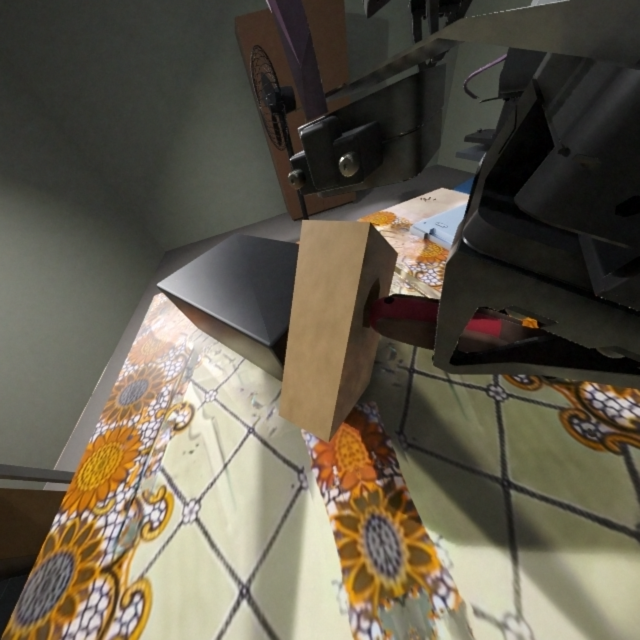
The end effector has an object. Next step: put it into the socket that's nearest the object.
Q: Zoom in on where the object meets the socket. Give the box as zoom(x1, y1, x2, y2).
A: zoom(290, 180, 550, 440)
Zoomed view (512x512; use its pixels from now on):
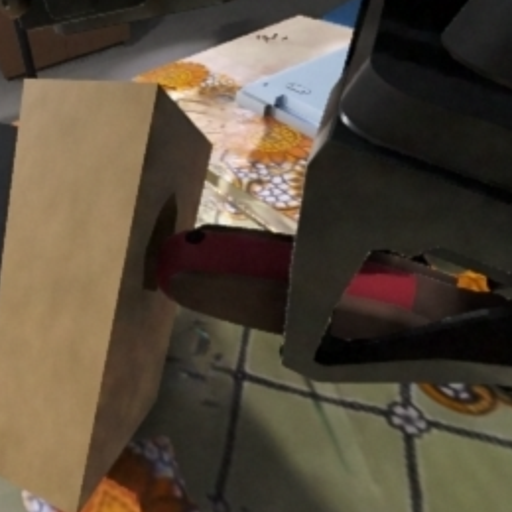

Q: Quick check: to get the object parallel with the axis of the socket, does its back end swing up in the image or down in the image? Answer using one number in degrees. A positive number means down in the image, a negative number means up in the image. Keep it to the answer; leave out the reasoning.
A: 1

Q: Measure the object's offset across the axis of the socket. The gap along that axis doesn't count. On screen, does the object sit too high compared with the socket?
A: No

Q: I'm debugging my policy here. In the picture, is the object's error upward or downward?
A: Downward

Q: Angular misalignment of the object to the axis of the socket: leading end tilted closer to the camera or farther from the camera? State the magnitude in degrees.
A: Farther, 6°

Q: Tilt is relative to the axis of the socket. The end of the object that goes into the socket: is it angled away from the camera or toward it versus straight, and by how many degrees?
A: Away from the camera, 6°

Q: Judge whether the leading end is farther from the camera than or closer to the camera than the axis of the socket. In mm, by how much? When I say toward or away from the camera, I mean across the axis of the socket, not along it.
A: Can't tell exactly from this view: somewhere between 10.0 mm closer and 2.0 mm farther. A closer look or another angle would help.
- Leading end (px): [163, 262]
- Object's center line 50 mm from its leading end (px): [341, 298]
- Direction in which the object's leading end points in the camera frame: [-0.82, -0.21, 0.53]
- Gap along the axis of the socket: 2.0 mm
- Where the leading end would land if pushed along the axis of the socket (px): [157, 261]
